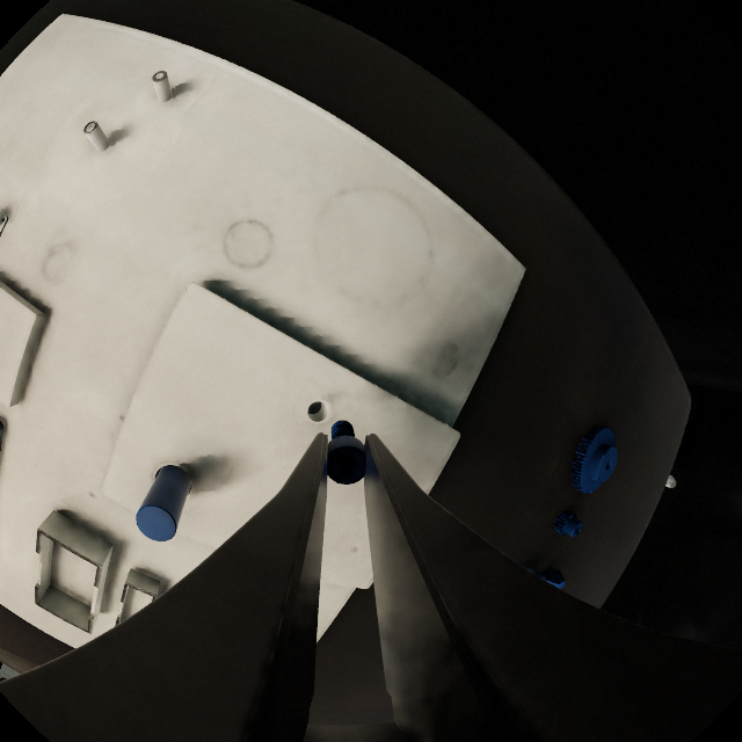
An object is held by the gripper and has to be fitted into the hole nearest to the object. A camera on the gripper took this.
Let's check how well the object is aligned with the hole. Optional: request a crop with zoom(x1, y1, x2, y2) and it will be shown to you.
zoom(290, 380, 410, 500)
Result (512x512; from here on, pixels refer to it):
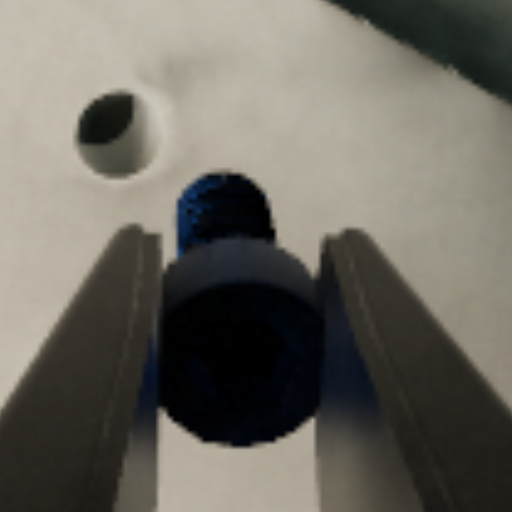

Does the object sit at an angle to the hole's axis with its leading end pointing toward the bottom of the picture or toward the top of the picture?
Up

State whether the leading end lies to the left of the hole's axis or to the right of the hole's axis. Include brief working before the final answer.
Leading end at [222, 213], hole at [120, 135]
Gap along the axis ≈ 30.1 mm
Pushed straight in, it lands at [145, 130]
Its miss has a component of 25.1 px to the right
Scale that way ≈ 9.56 px/mm
Offset = 25.1 / 9.56 = 2.6 mm
Answer: Right

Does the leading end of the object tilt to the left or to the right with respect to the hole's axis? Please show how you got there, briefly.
Leading end at [222, 213]
20 mm back along its center line: [235, 316]
If it were straight, that would be at [298, 293]
The difference has a component of 60.6 px to the left
At about 13.77 px/mm, that's 60.6 / 13.77 = 4.4 mm
Its rear end leans asin(4.4 / 20) = 13° that way, so its leading end points to the right
Answer: Right

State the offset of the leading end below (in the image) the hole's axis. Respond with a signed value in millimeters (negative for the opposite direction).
-0.3
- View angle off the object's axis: 21 degrees
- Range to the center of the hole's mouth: 14.7 cm
